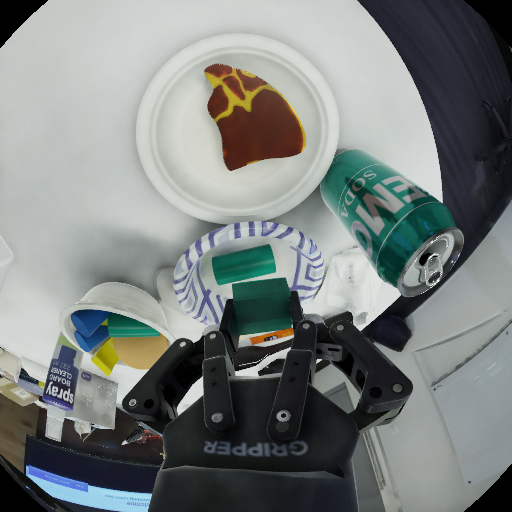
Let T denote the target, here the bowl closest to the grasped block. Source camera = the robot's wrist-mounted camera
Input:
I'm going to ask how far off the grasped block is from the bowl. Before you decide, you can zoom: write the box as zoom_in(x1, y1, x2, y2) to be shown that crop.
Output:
zoom_in(70, 80, 360, 370)
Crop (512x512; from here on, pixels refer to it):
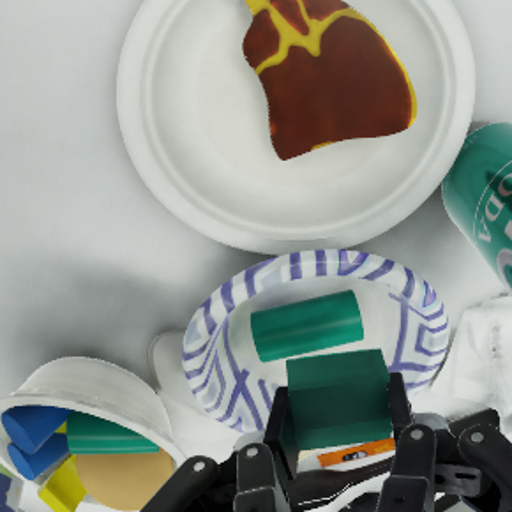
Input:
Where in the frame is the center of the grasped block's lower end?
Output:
(331, 365)
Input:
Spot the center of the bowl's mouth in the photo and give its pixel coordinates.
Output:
(321, 370)
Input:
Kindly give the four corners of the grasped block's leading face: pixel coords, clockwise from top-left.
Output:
(286, 356), (374, 345), (372, 372), (290, 383)
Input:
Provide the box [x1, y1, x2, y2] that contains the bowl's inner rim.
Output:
[204, 276, 432, 432]
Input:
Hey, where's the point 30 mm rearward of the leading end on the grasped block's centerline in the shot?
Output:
(341, 417)
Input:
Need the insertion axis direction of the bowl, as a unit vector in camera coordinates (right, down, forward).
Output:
[-0.15, -0.65, 0.75]
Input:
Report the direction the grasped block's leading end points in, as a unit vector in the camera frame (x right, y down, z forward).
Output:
[-0.14, -0.64, 0.75]
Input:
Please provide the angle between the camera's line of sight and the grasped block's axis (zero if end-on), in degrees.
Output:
49°
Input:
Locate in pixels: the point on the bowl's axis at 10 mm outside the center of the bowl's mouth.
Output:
(324, 383)
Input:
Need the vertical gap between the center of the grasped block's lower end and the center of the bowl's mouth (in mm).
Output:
22.3 mm
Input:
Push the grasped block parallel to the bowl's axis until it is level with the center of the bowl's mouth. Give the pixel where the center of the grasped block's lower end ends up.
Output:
(324, 332)
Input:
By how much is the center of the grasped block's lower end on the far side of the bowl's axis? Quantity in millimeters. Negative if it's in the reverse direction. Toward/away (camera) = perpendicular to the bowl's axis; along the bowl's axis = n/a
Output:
-28.5
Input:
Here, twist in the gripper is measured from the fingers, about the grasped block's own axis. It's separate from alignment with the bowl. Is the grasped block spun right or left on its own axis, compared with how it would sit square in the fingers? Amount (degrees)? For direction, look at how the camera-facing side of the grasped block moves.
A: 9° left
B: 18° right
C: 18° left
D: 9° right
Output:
D
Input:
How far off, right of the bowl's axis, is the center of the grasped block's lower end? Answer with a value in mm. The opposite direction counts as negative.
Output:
5.4
